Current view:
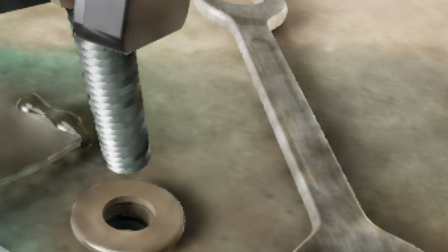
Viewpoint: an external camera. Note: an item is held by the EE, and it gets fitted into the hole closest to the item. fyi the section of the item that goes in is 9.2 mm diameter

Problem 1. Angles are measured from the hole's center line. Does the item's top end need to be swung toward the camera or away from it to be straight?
The top end needs to be swung away from the camera.

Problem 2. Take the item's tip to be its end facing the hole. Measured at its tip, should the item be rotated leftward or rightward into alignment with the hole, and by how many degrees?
Leftward, 8°

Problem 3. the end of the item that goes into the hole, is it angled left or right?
right

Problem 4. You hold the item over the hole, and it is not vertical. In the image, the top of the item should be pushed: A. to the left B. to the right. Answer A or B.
B
